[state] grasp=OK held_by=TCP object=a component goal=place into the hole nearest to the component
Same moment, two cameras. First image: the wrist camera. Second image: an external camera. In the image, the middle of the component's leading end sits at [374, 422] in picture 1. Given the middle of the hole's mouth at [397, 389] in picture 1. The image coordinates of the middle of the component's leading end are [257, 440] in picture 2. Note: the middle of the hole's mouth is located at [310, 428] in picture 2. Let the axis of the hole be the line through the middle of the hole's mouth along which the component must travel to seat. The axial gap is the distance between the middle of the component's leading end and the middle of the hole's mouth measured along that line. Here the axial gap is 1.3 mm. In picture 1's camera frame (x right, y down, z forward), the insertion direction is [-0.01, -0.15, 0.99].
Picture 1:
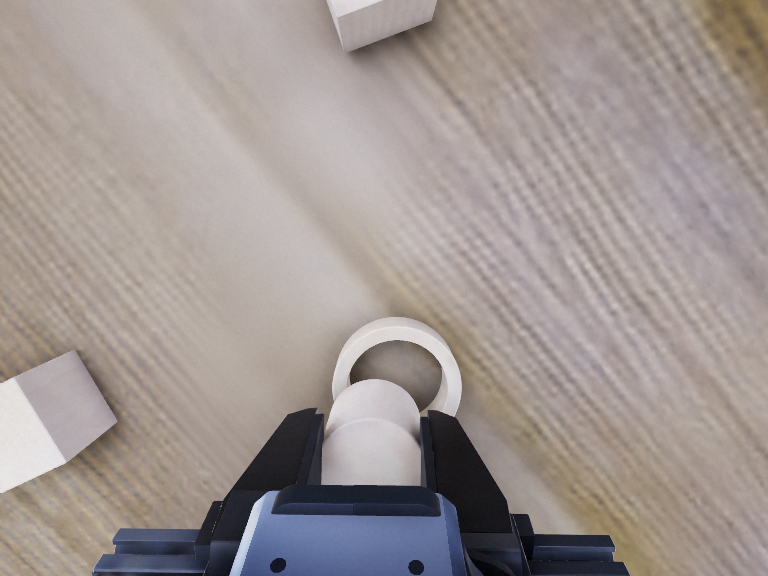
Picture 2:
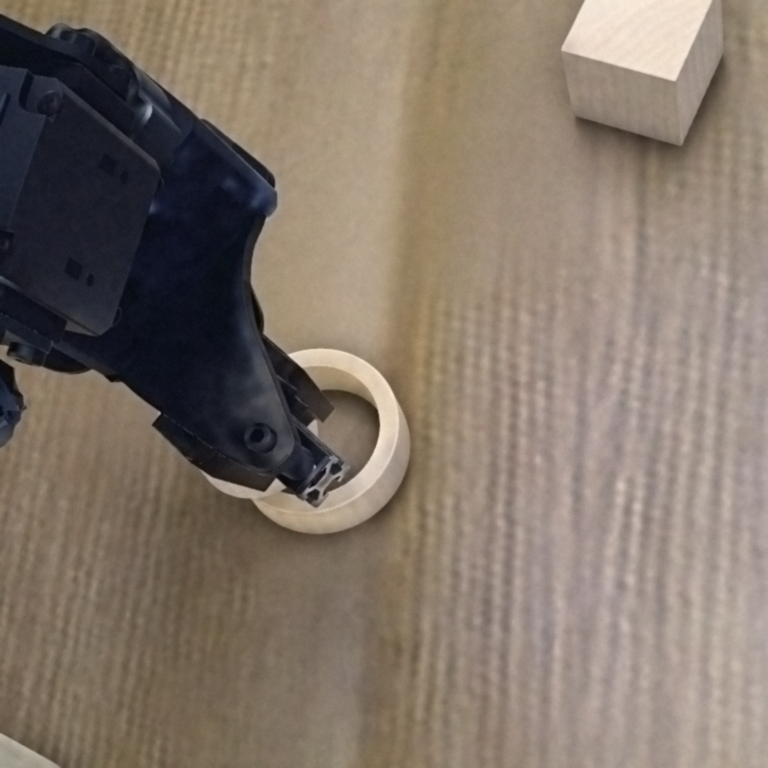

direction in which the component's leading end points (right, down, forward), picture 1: [0.02, -0.15, 0.99]
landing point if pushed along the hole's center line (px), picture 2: [258, 442]

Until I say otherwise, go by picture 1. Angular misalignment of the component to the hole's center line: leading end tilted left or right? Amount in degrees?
right, 1°
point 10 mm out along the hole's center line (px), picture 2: [300, 412]
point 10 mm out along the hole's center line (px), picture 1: [398, 401]
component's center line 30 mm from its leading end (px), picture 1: [371, 470]

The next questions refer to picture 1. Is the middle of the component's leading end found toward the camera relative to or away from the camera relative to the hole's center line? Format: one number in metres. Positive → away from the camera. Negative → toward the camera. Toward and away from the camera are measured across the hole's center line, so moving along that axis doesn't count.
0.0103

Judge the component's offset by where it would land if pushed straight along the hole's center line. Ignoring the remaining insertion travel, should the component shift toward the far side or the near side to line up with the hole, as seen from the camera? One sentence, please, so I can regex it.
It should shift toward the near side.

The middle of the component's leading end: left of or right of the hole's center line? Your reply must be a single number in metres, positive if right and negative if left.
-0.0075

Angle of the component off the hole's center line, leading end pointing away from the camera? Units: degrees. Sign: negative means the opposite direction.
0
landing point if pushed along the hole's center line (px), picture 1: [374, 420]

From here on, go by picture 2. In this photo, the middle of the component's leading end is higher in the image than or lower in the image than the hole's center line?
lower

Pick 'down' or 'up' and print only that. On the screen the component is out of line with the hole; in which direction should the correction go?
up
